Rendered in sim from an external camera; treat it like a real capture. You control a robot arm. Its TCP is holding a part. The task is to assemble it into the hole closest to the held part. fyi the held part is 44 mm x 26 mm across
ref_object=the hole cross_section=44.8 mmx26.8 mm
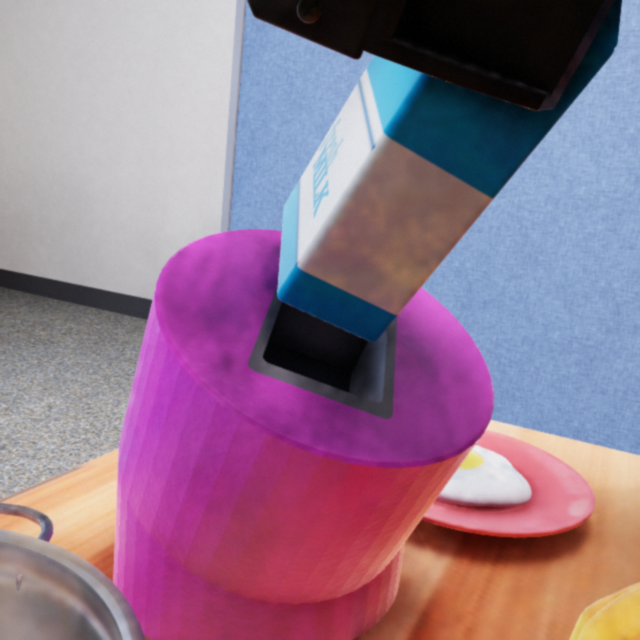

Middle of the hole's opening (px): (334, 323)
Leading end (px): (324, 271)
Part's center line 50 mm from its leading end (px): (446, 94)
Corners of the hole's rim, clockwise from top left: (296, 260), (389, 296), (382, 404), (261, 360)
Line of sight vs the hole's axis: 57°
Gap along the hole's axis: 0.0050 m
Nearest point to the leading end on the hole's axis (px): (341, 307)
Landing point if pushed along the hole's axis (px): (317, 287)
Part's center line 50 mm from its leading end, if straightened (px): (407, 73)
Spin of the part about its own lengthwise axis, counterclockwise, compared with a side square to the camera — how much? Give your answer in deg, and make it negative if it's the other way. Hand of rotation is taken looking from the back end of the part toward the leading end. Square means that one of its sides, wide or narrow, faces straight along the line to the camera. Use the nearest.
+19
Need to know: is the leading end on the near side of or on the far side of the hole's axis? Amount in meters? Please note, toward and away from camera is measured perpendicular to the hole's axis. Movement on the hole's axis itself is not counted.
Far side, 0.0126 m
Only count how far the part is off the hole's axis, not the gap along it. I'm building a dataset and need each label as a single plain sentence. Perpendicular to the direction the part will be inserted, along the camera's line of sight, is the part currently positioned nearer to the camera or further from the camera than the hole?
It is positioned further from the camera.
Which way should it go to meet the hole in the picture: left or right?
Right
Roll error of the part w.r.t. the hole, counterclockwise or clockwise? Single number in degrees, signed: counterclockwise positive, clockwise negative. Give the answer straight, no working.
+9
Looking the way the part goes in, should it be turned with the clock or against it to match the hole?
With it
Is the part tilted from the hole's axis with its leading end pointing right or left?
Left
